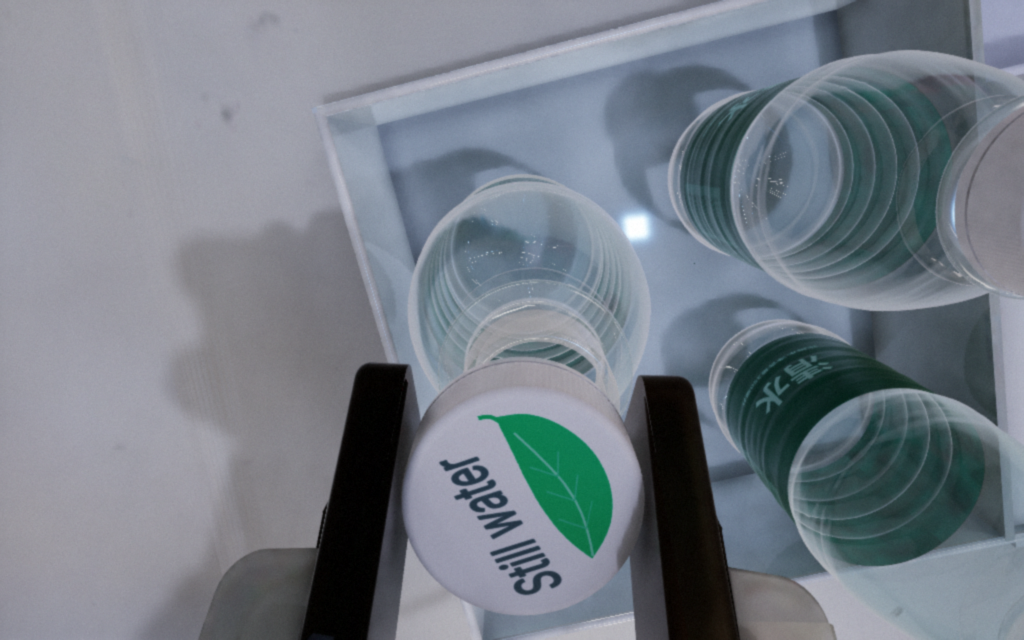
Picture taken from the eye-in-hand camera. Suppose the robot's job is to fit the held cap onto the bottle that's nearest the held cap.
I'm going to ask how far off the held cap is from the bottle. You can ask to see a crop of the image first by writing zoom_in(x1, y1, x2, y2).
zoom_in(230, 190, 680, 640)
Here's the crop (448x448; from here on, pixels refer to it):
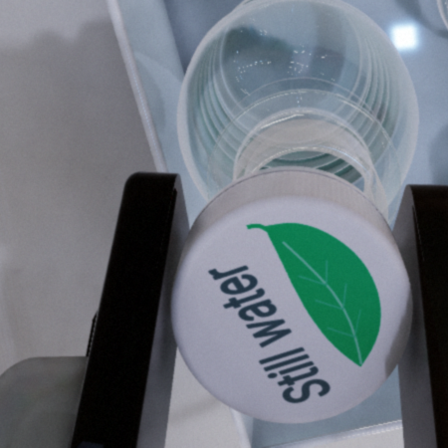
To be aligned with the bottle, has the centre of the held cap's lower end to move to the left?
No
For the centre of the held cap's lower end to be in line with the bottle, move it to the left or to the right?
Right
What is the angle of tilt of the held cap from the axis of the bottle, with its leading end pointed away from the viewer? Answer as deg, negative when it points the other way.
5
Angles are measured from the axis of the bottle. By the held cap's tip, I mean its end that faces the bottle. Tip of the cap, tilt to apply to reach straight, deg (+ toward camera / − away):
5°
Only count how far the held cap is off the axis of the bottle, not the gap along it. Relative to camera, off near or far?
Far
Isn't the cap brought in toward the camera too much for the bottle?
No
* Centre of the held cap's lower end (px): (290, 271)
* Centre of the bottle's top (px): (307, 218)
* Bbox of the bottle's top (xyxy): [225, 139, 388, 292]
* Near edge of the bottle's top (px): (302, 139)
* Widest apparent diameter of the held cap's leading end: 216 px
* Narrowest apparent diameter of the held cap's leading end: 204 px
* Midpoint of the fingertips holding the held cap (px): (292, 210)
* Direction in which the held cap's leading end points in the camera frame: [0.00, -0.16, 0.99]
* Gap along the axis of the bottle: 5 mm
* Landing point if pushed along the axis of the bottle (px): (289, 258)
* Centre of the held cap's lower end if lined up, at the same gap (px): (308, 229)
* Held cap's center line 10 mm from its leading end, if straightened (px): (291, 303)
